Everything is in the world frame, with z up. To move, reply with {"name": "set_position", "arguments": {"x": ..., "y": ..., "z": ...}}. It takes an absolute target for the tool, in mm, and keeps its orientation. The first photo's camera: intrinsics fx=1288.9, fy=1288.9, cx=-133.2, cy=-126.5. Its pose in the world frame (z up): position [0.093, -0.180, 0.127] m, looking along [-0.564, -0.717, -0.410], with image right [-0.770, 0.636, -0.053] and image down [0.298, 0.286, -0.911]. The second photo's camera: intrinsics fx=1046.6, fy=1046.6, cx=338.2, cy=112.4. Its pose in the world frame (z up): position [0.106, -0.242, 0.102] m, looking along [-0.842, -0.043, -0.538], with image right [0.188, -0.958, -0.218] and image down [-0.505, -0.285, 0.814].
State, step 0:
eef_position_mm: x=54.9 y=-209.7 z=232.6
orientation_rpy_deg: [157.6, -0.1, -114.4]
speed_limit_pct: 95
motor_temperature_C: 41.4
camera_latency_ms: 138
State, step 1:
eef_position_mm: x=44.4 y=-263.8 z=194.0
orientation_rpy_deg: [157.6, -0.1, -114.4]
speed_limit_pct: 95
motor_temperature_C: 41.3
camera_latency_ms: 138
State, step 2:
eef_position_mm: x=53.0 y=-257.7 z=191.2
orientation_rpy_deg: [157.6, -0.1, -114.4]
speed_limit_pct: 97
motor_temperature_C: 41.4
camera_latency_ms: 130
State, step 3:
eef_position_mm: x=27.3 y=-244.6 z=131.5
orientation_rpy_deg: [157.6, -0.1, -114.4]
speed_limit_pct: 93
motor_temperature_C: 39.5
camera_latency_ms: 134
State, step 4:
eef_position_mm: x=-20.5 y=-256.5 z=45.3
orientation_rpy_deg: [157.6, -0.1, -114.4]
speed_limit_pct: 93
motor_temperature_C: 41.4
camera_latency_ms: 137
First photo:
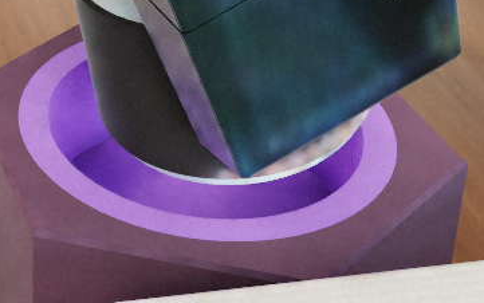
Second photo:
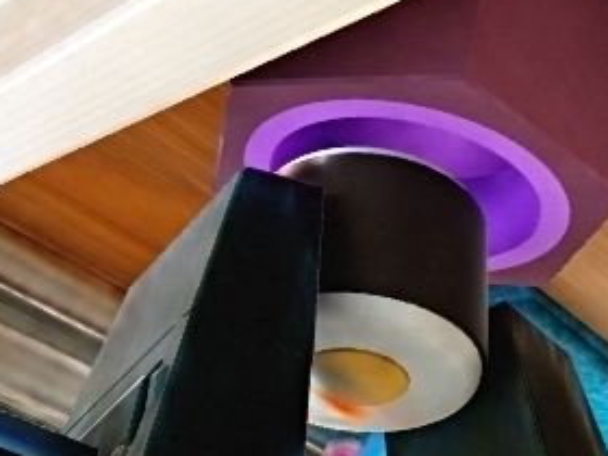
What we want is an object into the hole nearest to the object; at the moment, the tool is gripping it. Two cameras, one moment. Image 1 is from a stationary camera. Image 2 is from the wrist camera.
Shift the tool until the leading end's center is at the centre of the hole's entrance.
{"name": "set_position", "arguments": {"x": -19.8, "y": -260.5, "z": 41.2}}

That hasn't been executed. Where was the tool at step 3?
x=27.3 y=-244.6 z=131.5
